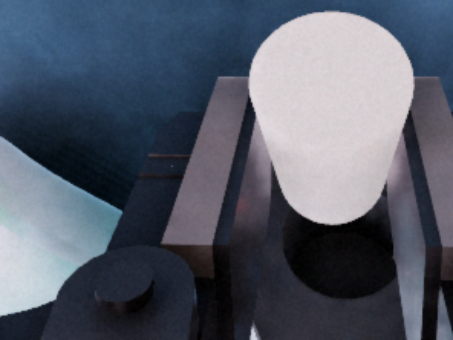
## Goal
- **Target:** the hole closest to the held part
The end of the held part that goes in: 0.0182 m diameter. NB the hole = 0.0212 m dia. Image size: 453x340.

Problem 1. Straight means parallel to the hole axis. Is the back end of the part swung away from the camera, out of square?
No
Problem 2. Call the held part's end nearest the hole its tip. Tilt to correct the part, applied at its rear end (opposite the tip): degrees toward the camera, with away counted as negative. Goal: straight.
-10°
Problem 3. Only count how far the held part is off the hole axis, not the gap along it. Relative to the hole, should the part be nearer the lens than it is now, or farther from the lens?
Farther
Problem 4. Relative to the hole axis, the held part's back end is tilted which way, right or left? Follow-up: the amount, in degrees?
0 degrees
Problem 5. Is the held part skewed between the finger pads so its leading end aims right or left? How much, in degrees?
0 degrees
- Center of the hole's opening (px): (344, 237)
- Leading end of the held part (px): (331, 173)
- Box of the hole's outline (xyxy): [282, 182, 408, 299]
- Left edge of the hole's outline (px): (282, 236)
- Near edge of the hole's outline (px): (345, 299)
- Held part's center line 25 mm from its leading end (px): (331, 85)
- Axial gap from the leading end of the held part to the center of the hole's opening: 20 mm
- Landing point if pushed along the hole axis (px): (332, 246)
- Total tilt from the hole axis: 10 degrees
